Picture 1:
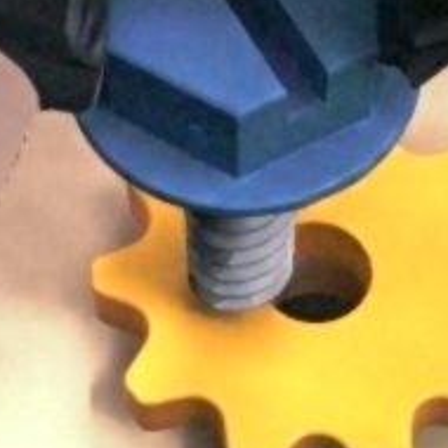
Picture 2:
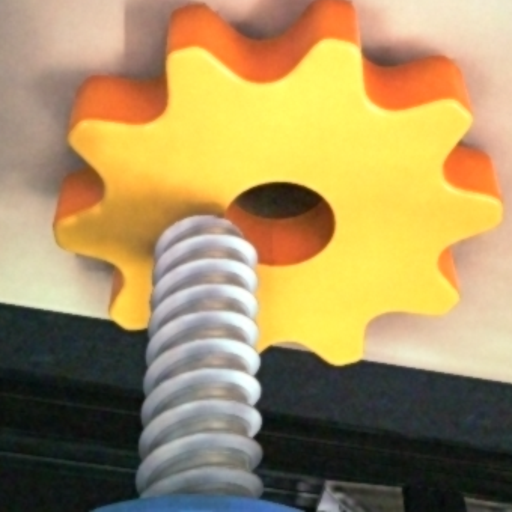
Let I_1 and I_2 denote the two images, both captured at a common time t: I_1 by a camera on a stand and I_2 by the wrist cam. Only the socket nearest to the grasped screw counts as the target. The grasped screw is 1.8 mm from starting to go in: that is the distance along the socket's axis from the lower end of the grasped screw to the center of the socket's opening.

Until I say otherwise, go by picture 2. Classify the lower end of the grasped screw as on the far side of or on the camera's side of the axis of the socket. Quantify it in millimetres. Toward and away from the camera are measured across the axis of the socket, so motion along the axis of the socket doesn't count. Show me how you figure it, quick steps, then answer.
Picture 2: leading end at [200, 248], socket at [279, 226]
Picture 1: leading end at [234, 275], socket at [314, 271]
Let g be the gap along the axis, d the offset away from picture 2's camera, and s the offset to the right in picture 2
s ≈ -9.3 mm
In picture 2 it looks 2.4 mm out along the axis: 0.66 g + 0.75 d + 0.04 s = 2.4
In picture 1 it looks -1.0 mm out along the axis: 0.44 g - 0.9 d = -1.0
Solving: g = 1.9 mm, d = 2.0 mm
=> 2.0 mm to the far side
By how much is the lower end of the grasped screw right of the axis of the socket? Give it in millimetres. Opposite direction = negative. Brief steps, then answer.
Leading end at [200, 248], socket at [279, 226]
Gap along the axis ≈ 1.8 mm
Pushed straight in, it lands at [201, 238]
Its miss has a component of 77.5 px left
Scale that way ≈ 8.34 px/mm
Offset = 77.5 / 8.34 = 9.3 mm
=> -9.3
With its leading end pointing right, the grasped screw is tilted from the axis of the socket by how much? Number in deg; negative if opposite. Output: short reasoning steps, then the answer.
Leading end at [200, 248]
30 mm back along its center line: [194, 453]
If it were straight, that would be at [190, 453]
The difference has a component of 4.0 px right
At about 10.16 px/mm, that's 4.0 / 10.16 = 0.4 mm
Its rear end leans asin(0.4 / 30) = 1° that way, so its leading end points left
=> -1
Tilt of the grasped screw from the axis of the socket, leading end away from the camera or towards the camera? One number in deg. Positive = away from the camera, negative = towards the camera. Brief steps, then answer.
If it were straight, the grasped screw would be seen about 43° from end-on
It's seen about 43° from end-on
Its rear end leans 43 - 43 = 0°
=> 0
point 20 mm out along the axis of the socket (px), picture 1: [319, 191]
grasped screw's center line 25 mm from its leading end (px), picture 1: [234, 172]
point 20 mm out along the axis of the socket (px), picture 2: [282, 350]
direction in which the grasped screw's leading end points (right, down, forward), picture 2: [-0.05, -0.65, 0.76]
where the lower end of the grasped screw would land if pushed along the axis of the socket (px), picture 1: [235, 281]
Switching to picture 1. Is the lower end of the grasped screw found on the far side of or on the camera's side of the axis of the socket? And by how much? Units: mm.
1.6 mm to the camera's side
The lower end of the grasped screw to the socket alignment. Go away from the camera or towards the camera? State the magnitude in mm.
1.6 mm away
